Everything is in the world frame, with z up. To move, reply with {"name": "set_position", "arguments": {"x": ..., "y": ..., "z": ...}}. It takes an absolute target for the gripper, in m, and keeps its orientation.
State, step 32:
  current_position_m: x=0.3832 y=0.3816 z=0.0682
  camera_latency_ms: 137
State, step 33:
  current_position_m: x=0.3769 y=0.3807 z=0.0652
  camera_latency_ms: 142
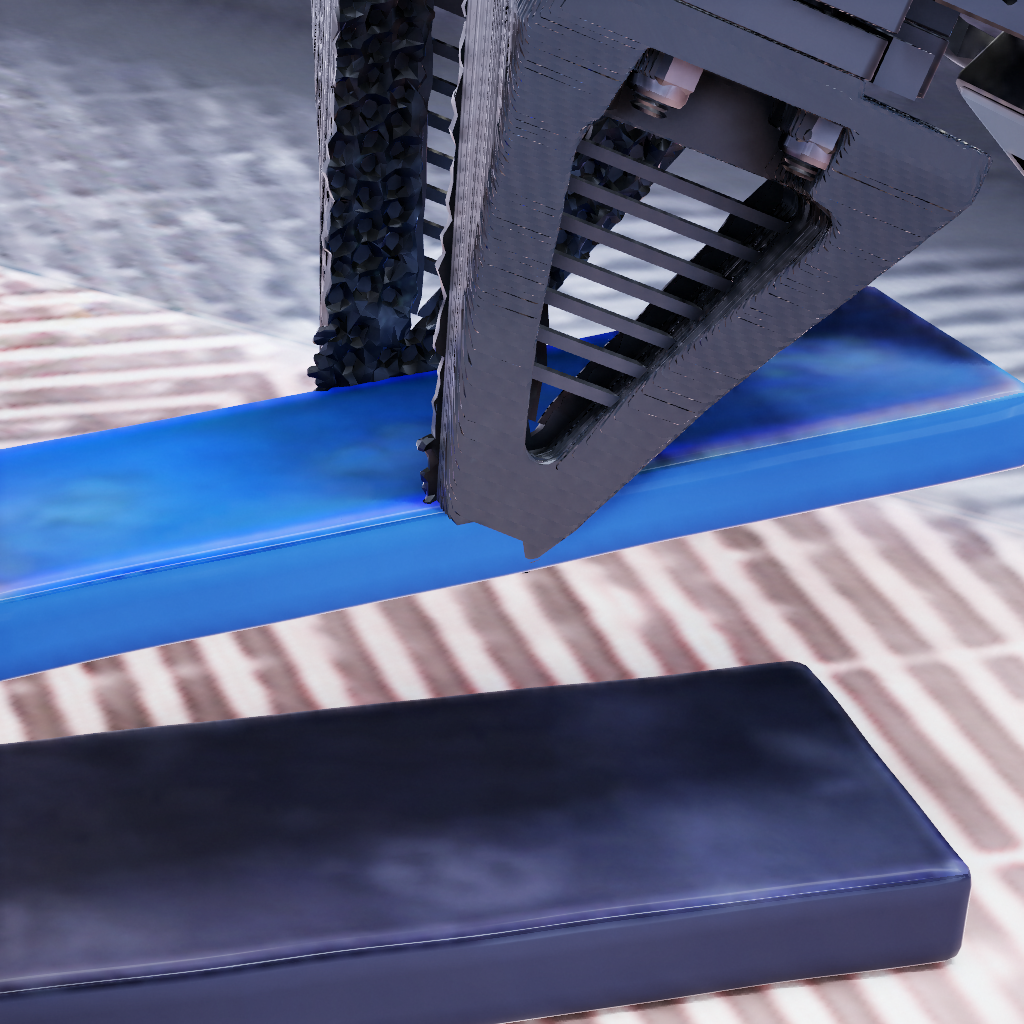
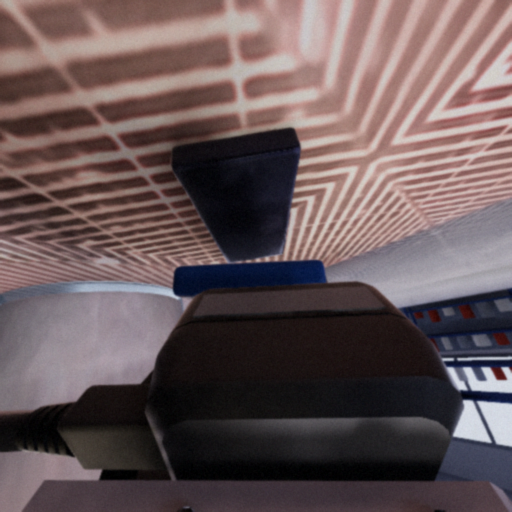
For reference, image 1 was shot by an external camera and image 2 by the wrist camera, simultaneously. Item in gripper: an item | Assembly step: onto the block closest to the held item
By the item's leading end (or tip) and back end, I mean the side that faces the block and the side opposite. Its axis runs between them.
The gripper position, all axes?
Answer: x=0.3769 y=0.3807 z=0.0652
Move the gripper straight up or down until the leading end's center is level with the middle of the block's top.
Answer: {"name": "set_position", "arguments": {"x": 0.3769, "y": 0.3807, "z": 0.0189}}
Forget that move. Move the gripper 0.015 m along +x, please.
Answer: {"name": "set_position", "arguments": {"x": 0.3919, "y": 0.3807, "z": 0.0652}}
